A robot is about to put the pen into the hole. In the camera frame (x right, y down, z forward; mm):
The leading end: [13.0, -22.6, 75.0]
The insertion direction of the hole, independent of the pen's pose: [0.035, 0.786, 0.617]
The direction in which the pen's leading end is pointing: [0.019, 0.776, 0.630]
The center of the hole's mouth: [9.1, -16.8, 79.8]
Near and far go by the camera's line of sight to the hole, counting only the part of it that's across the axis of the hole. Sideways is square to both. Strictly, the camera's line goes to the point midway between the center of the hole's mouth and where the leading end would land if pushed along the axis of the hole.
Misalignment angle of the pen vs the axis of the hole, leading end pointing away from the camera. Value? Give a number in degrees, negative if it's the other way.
0.8
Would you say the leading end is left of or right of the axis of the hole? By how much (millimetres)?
4.1 mm right
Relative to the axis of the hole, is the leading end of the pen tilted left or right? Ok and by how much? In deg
1.1° left
